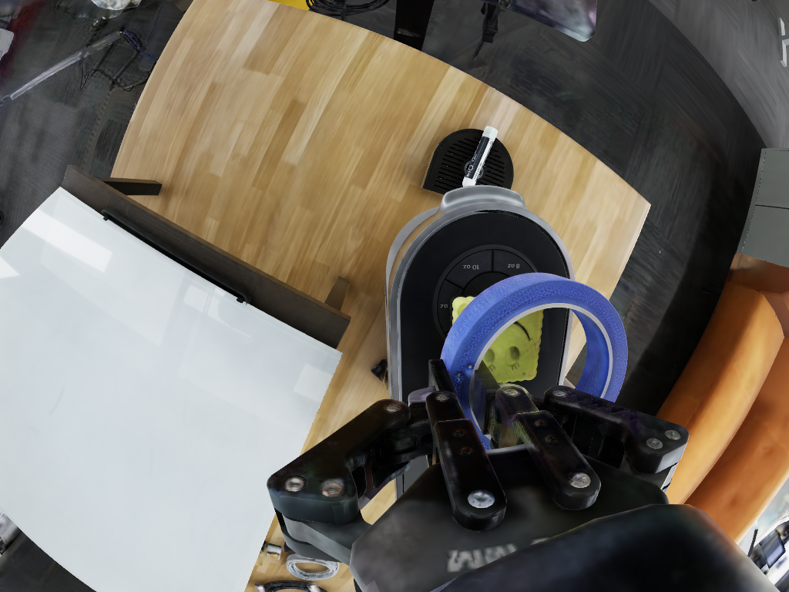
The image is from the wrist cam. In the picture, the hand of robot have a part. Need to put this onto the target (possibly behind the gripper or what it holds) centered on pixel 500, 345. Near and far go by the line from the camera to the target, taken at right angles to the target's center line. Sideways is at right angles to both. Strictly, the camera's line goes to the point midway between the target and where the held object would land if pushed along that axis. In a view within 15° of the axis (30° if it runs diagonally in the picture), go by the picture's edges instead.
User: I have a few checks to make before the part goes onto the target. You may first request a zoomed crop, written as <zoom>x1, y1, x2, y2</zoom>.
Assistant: <zoom>370, 230, 660, 520</zoom>
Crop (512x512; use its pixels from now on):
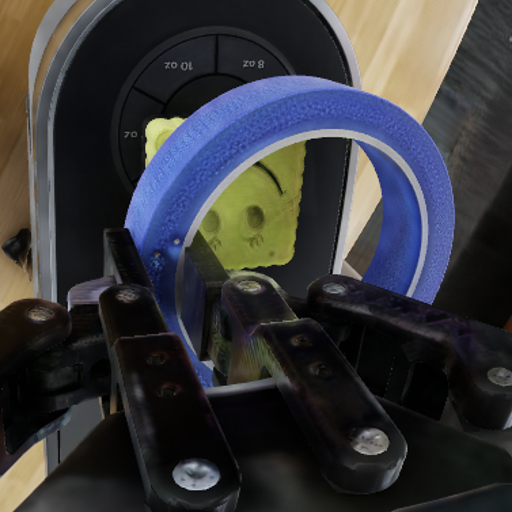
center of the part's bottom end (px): (280, 238)
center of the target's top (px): (230, 203)
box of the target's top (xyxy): [149, 122, 309, 280]
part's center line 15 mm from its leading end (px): (299, 257)
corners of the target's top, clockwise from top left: (154, 130), (309, 122), (293, 265), (149, 280)
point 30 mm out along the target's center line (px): (265, 244)
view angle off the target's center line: 30°
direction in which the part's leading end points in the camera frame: [-0.02, -0.20, 0.98]
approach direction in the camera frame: [-0.04, -0.25, 0.97]
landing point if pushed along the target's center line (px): (270, 226)
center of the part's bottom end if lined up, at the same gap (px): (240, 214)

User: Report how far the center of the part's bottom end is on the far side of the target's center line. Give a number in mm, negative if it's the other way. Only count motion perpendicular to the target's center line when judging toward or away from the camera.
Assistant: 17

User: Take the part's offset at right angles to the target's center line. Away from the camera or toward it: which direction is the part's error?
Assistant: Away from the camera.

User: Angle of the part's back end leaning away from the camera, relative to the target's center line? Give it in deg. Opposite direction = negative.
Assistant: -3

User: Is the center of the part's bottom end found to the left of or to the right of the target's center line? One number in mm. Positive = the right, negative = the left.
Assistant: 5

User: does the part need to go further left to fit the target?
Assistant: yes
